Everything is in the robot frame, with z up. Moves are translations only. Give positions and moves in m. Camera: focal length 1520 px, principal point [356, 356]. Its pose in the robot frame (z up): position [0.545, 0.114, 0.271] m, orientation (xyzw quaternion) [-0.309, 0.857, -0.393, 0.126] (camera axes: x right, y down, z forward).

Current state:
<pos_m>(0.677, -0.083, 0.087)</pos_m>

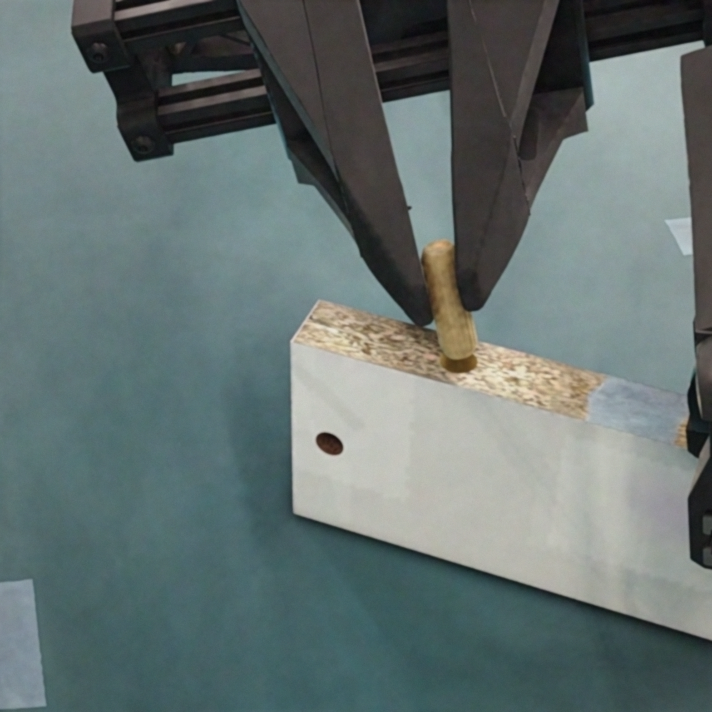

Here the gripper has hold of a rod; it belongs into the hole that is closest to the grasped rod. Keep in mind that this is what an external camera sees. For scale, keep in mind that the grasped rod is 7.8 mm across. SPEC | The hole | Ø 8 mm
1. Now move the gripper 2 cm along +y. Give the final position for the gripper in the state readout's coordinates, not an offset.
(0.677, -0.063, 0.087)
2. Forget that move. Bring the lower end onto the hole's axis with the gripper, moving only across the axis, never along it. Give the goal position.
(0.678, -0.084, 0.087)
